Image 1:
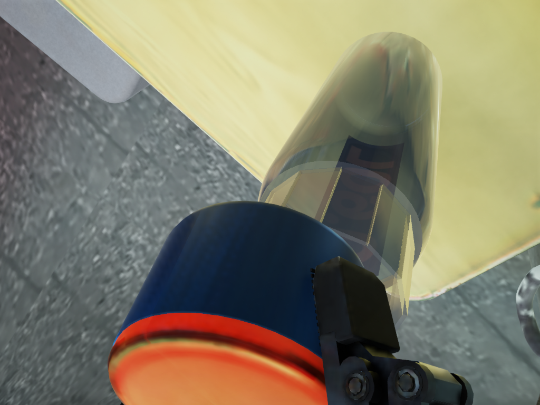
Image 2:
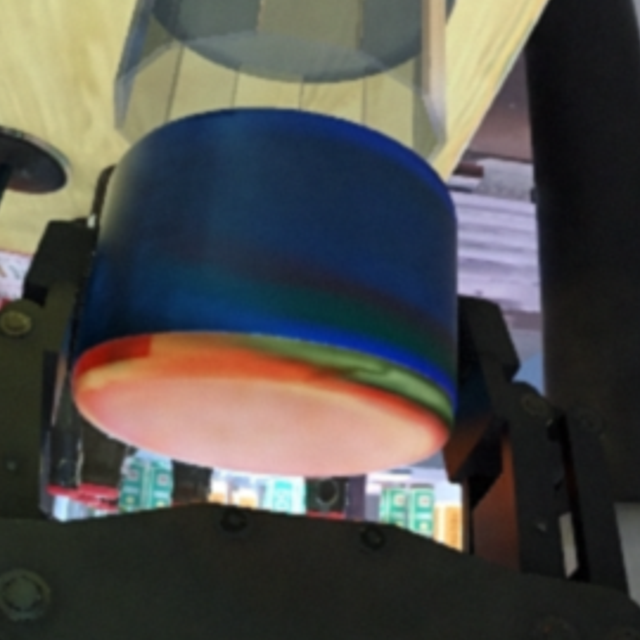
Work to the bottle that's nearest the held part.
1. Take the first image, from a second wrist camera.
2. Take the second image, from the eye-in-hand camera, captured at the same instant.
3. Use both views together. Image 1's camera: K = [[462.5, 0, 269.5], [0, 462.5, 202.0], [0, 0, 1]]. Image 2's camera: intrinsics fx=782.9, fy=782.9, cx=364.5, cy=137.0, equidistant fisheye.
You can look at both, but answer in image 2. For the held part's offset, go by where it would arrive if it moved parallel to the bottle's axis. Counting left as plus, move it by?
2.4 mm

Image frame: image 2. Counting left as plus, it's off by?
-2.4 mm

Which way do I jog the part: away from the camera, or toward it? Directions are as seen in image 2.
toward

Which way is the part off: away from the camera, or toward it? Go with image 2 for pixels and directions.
away

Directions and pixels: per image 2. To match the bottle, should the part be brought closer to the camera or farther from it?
Closer

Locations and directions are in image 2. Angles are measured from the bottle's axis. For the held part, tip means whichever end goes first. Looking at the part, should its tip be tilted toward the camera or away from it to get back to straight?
toward

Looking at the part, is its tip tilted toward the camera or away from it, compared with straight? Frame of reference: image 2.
away

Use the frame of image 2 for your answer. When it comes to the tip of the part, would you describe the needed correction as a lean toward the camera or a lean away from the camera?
Toward
